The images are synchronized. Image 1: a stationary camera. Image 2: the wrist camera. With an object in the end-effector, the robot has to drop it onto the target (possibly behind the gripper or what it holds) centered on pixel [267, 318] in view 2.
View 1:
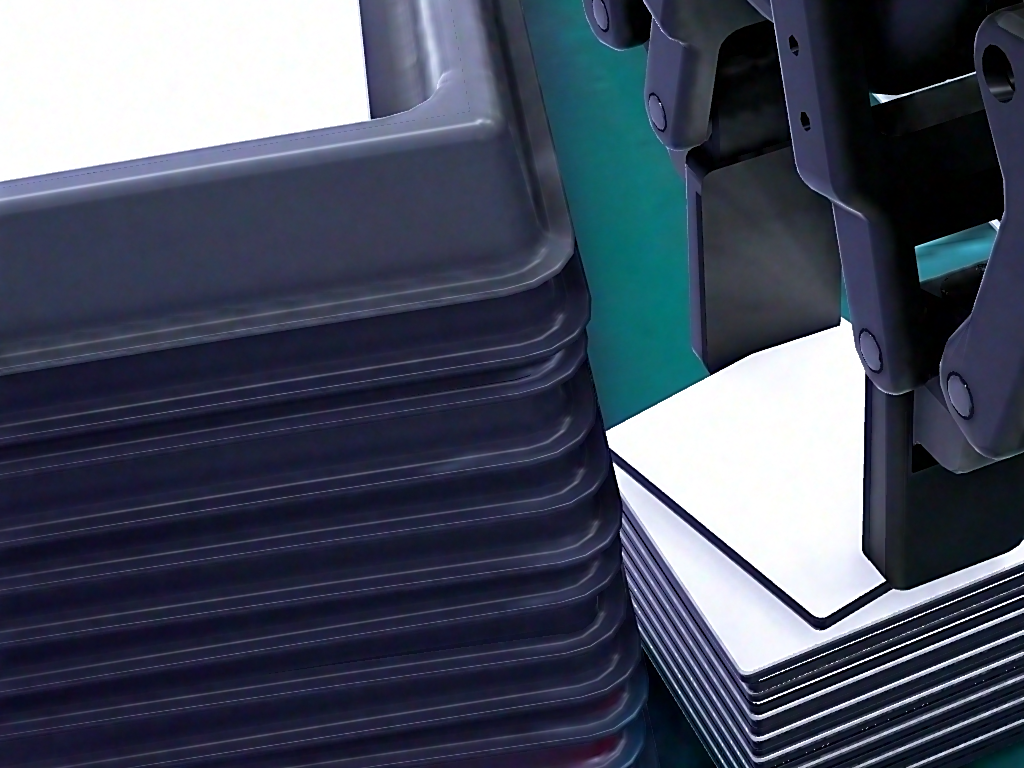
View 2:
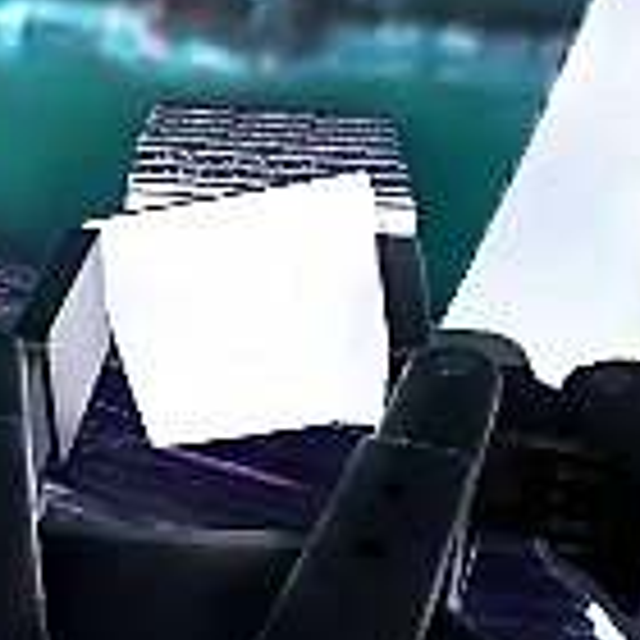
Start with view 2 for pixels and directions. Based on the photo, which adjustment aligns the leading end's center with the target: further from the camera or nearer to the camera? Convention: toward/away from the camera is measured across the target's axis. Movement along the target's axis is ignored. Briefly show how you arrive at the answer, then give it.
View 2: leading end at [253, 314], target at [267, 318]
View 1: leading end at [826, 466], target at [813, 505]
Let g be the gap along the axis, d the offset away from view 2's camera, and s the offset to the right in view 2
s ≈ -2.4 mm
In view 2 it looks -0.3 mm out along the axis: 0.55 g + 0.83 d + 0.01 s = -0.3
In view 1 it looks 5.3 mm out along the axis: 0.72 g - 0.21 d - 0.66 s = 5.3
Solving: g = 4.2 mm, d = -3.1 mm
Final answer: further
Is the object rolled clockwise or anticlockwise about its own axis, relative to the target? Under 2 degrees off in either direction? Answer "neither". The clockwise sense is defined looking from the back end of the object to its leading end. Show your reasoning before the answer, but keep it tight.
Across its leading end, its midline runs from [117, 336] to [395, 289]
Matched to the target, that would run from [112, 305] to [397, 320]
So it's rolled about 14° anticlockwise
Final answer: anticlockwise
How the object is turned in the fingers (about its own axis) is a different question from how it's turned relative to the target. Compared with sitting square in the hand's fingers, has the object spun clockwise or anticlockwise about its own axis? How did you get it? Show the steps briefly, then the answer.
Across its leading end, its midline runs from [117, 336] to [395, 289]
Square in the fingers, that would run from [112, 308] to [397, 317]
So it's rolled about 13° anticlockwise
Final answer: anticlockwise
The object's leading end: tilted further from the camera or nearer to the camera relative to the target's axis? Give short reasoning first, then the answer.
Leading end at [253, 314]
10 mm back along its center line: [249, 344]
If it were straight, that would be at [248, 348]
The difference has a component of 4.3 px nearer to the camera
At about 5.09 px/mm, that's 4.3 / 5.09 = 0.8 mm
Its back end leans asin(0.8 / 10) = 5° that way, so its leading end points further from the camera
Final answer: further
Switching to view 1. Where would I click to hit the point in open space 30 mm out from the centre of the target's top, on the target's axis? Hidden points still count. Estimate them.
[798, 341]
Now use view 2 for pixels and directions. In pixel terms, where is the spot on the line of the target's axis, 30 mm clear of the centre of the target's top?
[251, 428]
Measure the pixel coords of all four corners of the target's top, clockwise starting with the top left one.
[123, 191], [419, 208], [396, 426], [134, 409]
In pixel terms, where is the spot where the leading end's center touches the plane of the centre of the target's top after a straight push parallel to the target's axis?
[255, 301]
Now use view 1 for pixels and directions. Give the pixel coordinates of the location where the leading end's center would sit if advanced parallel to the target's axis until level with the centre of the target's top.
[828, 488]
